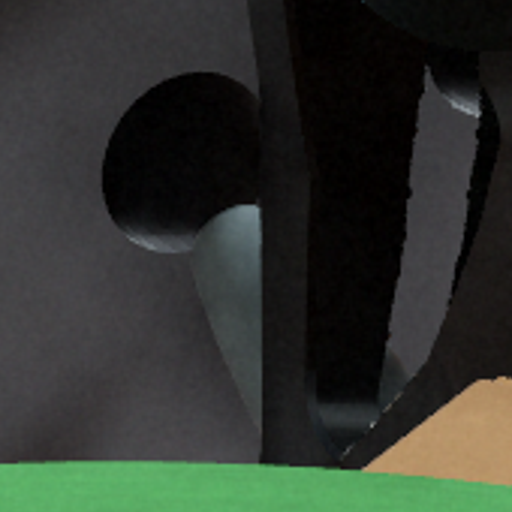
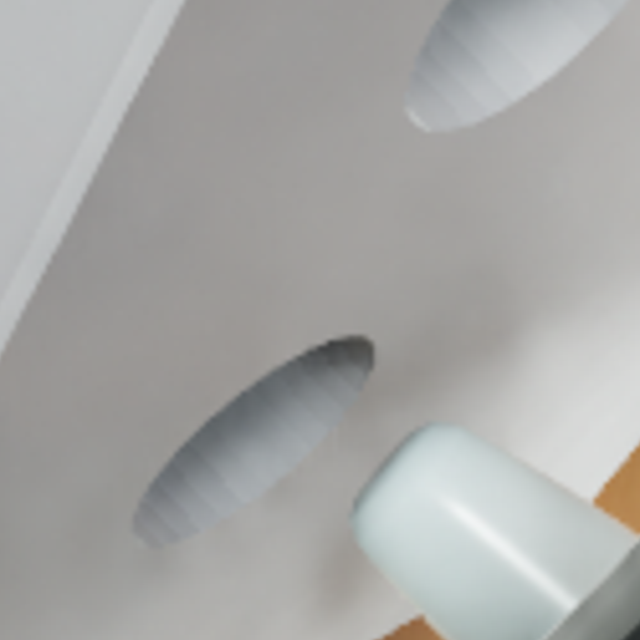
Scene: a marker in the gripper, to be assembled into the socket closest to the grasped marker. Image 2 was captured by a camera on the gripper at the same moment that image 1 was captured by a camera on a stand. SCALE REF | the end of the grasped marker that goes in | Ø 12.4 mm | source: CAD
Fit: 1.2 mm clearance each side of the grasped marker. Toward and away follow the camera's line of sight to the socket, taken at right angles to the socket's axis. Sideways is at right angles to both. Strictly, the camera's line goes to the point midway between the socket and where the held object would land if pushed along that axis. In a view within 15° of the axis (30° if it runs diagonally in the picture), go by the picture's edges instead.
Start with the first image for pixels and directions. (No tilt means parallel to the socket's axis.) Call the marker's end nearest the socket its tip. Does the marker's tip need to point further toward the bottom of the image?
Yes
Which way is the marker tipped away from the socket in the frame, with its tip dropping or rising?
rising
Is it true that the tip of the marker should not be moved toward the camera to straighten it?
Yes
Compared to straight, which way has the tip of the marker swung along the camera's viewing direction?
Toward the camera
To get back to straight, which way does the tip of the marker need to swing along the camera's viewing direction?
Away from the camera
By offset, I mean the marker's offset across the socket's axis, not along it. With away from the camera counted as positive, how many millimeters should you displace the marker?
-4.4 mm
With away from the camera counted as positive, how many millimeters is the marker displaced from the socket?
4.4 mm
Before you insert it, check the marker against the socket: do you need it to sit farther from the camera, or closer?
Closer
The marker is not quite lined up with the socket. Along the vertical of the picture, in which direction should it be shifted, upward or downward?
Upward
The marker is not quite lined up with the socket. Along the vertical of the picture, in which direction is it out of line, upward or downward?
Downward
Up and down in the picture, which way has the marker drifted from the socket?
Down
